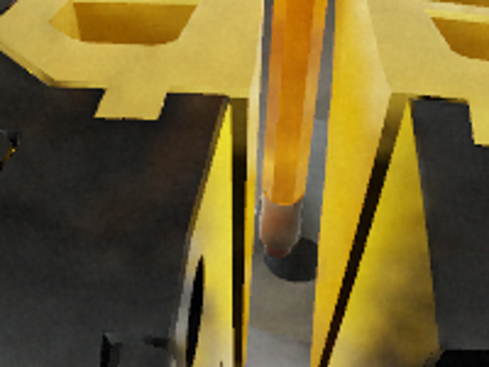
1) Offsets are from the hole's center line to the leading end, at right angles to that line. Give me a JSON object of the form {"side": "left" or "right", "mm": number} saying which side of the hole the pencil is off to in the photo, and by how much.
{"side": "left", "mm": 3.7}
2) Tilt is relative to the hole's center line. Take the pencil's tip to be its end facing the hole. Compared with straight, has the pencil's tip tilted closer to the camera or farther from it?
Farther from the camera.
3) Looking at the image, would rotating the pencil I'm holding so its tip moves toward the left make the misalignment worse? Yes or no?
No
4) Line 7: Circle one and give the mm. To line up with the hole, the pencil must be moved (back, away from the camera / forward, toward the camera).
Forward, toward the camera, 1.5 mm
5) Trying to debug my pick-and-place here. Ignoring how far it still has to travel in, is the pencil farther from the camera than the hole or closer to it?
Farther
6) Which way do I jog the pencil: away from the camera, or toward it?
toward
